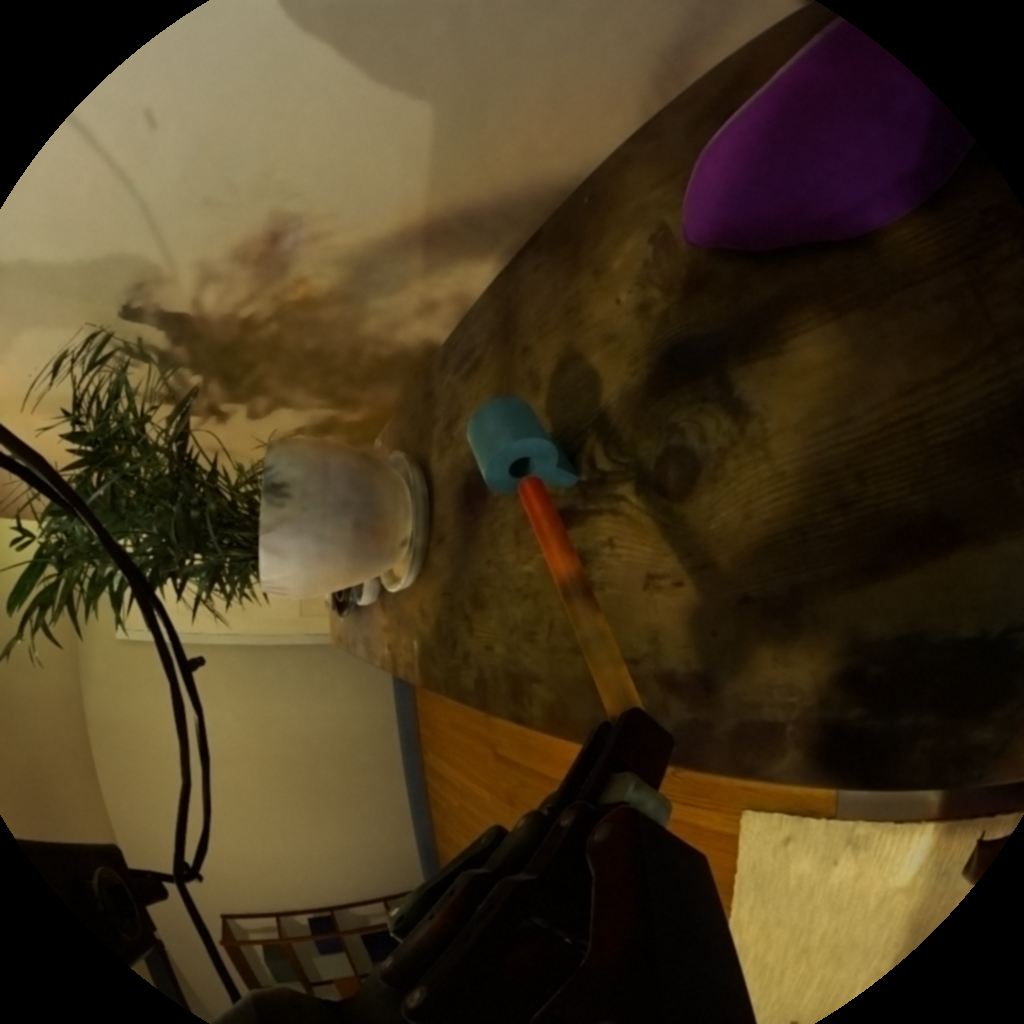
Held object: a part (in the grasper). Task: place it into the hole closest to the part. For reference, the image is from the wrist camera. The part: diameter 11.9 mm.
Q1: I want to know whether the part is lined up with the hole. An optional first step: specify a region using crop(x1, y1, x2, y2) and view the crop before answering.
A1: crop(430, 430, 590, 590)
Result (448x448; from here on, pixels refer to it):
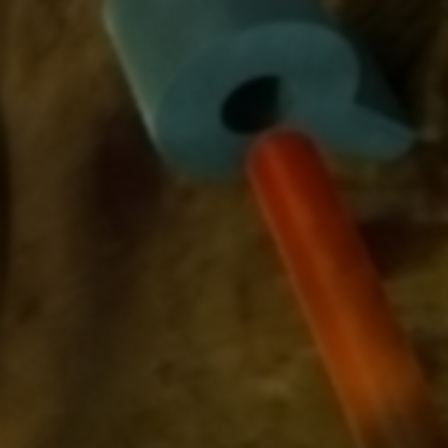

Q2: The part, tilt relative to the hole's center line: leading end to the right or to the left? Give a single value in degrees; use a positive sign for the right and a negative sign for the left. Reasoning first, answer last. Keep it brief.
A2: Leading end at [277, 147]
50 mm back along its center line: [389, 406]
If it were straight, that would be at [403, 404]
The difference has a component of 13.6 px to the left
At about 7.21 px/mm, that's 13.6 / 7.21 = 1.9 mm
Its rear end leans asin(1.9 / 50) = 2° that way, so its leading end points to the right
Answer: 2

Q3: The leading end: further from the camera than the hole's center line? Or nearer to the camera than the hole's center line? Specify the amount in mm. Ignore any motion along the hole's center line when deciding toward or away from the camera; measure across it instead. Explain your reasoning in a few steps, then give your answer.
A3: Leading end at [277, 147], hole at [258, 105]
Gap along the axis ≈ 12.4 mm
Pushed straight in, it lands at [251, 95]
Its miss has a component of 12.1 px nearer to the camera
Scale that way ≈ 3.79 px/mm
Offset = 12.1 / 3.79 = 3.2 mm
Answer: 3.2 mm nearer

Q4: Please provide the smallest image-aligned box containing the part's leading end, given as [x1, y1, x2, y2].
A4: [245, 122, 309, 170]

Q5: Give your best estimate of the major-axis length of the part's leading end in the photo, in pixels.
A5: 68

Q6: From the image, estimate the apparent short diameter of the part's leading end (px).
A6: 43

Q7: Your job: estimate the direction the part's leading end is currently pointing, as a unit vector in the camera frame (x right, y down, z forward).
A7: [-0.29, -0.76, 0.59]

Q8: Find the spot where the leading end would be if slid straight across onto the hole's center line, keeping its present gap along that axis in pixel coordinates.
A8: [284, 157]
